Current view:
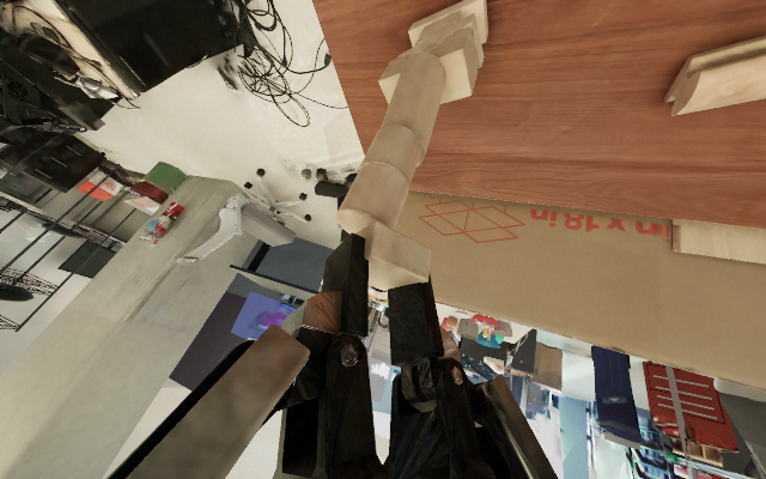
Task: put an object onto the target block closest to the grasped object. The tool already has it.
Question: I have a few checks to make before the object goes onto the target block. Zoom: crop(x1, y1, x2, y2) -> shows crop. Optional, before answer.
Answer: crop(290, 90, 510, 310)
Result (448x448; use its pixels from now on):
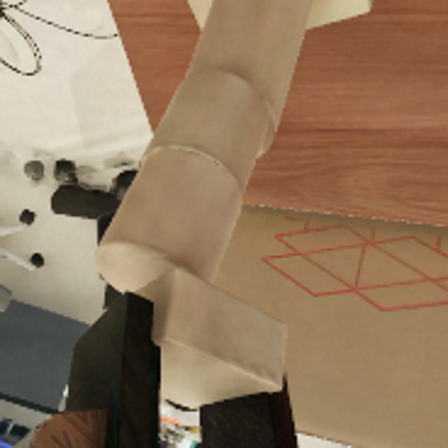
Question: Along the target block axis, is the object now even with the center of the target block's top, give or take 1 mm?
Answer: No
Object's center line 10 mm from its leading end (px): [184, 358]
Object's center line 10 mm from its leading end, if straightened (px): [176, 356]
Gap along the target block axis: 8 mm
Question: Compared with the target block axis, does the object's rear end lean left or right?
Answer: Right
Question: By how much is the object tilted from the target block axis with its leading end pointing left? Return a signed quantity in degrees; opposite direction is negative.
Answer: 9
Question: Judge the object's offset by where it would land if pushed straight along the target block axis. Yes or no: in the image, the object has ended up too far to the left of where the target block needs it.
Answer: No
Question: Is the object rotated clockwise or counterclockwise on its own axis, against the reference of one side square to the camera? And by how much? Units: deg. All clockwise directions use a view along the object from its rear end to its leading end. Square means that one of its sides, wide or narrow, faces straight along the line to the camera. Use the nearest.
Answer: 33° clockwise
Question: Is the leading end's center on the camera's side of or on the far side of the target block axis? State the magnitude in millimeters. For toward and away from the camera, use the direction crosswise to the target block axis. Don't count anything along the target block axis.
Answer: 8 mm to the camera's side
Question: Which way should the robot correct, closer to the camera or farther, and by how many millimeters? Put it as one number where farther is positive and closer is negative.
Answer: +8 mm
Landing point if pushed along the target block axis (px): [203, 286]
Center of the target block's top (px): [149, 281]
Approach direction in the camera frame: [0.32, -0.84, 0.44]
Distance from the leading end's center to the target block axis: 15 mm
